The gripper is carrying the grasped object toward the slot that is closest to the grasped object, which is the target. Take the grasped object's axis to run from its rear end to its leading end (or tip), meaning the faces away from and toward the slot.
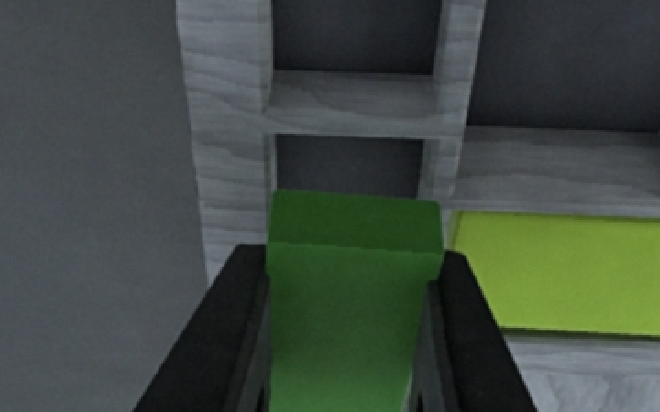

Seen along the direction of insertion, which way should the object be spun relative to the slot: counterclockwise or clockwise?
It should be spun counterclockwise.
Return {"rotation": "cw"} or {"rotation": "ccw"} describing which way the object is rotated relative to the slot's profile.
{"rotation": "cw"}
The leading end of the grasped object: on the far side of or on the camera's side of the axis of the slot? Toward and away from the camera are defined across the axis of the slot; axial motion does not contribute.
camera's side
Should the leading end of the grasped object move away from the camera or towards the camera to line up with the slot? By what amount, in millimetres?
7.1 mm away
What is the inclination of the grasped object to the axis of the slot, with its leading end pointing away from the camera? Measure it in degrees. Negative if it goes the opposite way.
-0.4
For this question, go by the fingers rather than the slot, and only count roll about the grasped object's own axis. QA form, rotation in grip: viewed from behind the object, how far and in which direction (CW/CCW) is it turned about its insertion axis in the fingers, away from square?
2.4° CW
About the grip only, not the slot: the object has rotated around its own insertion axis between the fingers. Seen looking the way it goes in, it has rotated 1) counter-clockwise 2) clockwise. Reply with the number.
2
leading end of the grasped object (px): (341, 300)
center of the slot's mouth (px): (345, 248)
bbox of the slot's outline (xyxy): [267, 135, 437, 337]
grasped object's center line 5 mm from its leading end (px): (340, 336)
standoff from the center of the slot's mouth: 13.2 mm
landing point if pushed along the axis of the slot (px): (343, 217)
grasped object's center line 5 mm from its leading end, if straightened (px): (340, 336)
